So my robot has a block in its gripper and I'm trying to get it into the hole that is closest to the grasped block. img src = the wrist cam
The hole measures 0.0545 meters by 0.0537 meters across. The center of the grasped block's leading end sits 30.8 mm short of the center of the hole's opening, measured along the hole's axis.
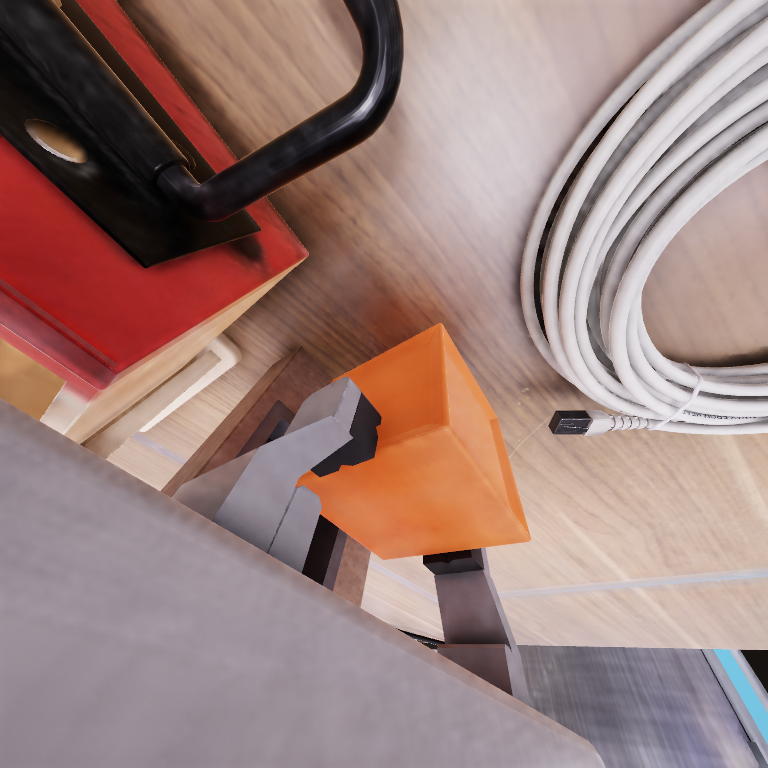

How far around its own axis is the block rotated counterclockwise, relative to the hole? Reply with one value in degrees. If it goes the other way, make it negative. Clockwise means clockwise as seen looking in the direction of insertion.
+1

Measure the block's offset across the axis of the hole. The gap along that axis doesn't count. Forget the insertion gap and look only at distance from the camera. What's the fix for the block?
Move it toward the camera.

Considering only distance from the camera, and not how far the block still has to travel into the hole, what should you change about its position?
Move it closer to the camera

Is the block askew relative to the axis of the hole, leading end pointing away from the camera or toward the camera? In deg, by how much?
Toward, 1 deg

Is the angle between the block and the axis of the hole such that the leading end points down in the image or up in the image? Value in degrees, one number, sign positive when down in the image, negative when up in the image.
+1
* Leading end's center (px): (354, 463)
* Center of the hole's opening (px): (298, 500)
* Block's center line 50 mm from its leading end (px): (470, 424)
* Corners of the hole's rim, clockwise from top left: (281, 417), (352, 480), (318, 598), (204, 535)
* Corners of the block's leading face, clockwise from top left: (331, 379), (396, 451), (382, 561), (278, 485)
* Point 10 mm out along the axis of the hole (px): (314, 496)
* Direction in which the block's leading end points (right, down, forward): [-0.81, 0.39, 0.43]
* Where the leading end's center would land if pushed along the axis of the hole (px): (304, 479)
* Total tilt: 2 deg
